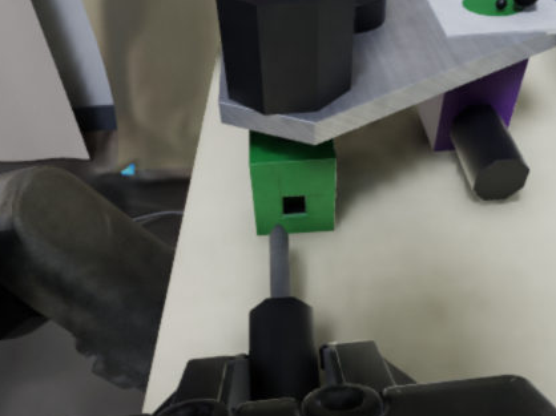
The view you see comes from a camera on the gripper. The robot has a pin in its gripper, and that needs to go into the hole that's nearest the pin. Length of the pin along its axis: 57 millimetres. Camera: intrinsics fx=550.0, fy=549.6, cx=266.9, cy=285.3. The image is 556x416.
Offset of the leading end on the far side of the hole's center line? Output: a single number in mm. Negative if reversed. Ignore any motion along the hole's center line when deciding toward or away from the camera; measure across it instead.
-1.7
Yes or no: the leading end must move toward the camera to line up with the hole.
no
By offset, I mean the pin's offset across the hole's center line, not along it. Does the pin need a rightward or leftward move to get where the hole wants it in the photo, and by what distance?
Rightward, 4.5 mm
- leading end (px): (278, 226)
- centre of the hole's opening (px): (294, 206)
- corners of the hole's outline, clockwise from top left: (282, 198), (305, 196), (306, 214), (283, 216)
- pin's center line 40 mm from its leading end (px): (283, 356)
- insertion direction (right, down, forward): [-0.01, -0.75, 0.66]
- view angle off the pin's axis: 43°
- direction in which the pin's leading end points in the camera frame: [-0.01, -0.76, 0.65]
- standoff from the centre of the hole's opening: 9.4 mm
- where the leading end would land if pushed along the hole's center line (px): (277, 202)
